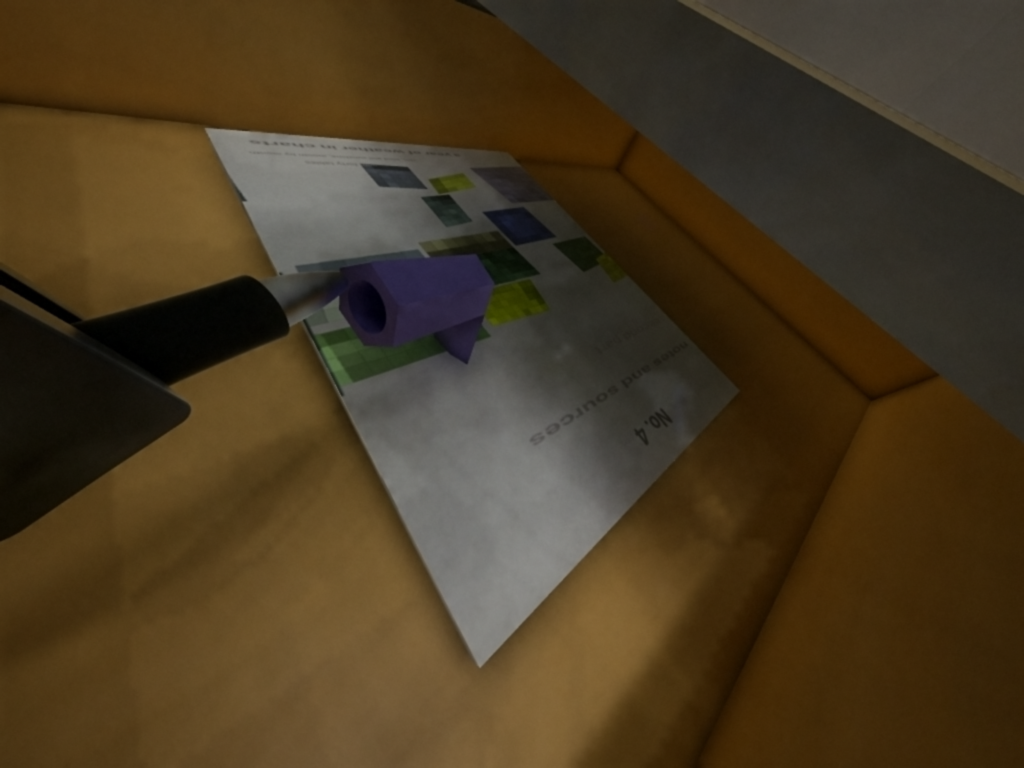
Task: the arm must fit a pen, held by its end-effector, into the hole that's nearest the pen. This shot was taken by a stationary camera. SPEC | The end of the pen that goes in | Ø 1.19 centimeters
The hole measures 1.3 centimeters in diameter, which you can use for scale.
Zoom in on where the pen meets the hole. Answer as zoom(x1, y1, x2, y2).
zoom(0, 80, 450, 530)
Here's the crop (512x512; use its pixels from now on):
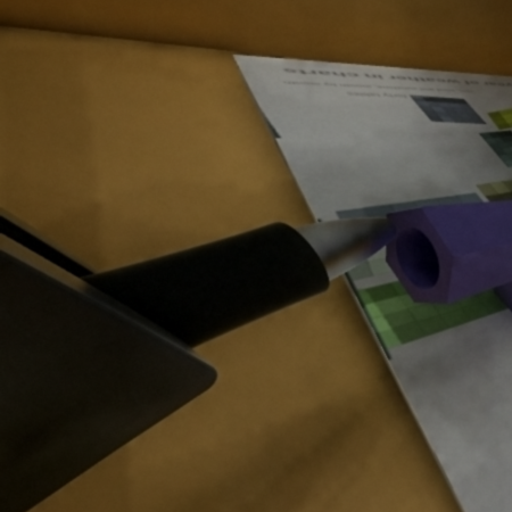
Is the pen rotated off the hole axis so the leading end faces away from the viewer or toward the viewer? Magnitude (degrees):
toward, 1 degree
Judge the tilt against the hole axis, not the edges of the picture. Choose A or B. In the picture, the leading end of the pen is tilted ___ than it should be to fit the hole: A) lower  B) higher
B
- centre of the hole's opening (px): (417, 259)
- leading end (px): (390, 226)
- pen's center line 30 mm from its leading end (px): (203, 293)
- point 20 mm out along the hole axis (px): (314, 281)
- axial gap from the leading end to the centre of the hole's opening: 0.33 cm
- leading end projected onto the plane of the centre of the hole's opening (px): (405, 225)
